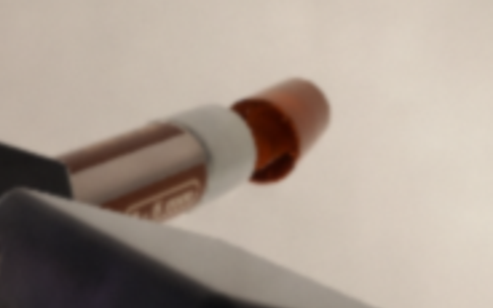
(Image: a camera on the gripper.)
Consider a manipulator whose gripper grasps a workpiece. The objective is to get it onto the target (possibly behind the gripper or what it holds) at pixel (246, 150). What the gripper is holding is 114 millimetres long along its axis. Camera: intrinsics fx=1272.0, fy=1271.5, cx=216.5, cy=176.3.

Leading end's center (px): [215, 149]
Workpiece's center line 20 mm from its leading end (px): [156, 173]
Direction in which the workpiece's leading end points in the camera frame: [0.52, -0.23, 0.82]
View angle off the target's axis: 29°
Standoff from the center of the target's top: 10.2 mm
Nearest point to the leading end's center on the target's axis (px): [225, 166]
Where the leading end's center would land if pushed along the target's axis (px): [237, 134]
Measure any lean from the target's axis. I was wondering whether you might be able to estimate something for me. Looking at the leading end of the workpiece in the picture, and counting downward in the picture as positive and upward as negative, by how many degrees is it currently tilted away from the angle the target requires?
+4°
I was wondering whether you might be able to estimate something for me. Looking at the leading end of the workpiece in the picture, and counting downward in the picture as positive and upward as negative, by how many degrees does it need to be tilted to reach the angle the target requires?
-4°
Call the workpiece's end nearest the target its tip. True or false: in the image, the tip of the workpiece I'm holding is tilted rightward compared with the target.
True
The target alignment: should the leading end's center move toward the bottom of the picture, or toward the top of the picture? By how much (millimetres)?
3.0 mm down
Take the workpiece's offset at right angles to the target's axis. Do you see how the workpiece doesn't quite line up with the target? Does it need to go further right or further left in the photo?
It needs to go further right.
